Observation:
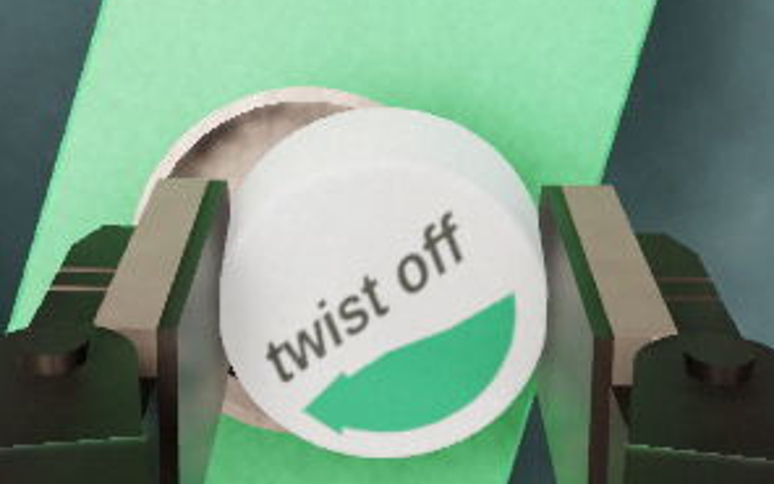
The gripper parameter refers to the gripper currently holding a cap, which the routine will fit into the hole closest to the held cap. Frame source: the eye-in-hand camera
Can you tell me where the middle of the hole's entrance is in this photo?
(304, 261)
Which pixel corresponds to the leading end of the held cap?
(383, 256)
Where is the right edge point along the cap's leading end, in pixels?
(543, 257)
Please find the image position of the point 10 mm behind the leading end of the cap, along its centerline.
(383, 303)
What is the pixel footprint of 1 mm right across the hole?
9.4
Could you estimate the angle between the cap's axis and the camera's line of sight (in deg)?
26.6°
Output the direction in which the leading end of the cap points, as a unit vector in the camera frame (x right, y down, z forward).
[0.01, -0.26, 0.97]
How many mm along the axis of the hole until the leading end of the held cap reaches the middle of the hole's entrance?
Hard to tell when looking along the axis: about 0 to 14 mm. A look from the side would help.
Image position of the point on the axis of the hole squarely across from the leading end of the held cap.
(302, 273)
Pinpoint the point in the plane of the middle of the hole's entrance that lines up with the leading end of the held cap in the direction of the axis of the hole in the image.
(382, 244)
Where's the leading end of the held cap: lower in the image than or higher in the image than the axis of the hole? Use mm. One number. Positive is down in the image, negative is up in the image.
-1.8
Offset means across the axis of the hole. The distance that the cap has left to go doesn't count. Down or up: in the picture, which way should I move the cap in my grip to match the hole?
down
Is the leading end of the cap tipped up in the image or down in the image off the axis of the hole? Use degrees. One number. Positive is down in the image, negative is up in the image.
-12.2
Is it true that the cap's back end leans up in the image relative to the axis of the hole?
no
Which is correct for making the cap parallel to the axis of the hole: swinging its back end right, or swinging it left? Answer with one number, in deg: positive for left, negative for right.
-0.4
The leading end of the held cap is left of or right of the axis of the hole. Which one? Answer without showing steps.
right
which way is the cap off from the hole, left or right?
right
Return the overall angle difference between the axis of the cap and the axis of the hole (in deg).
12.2°
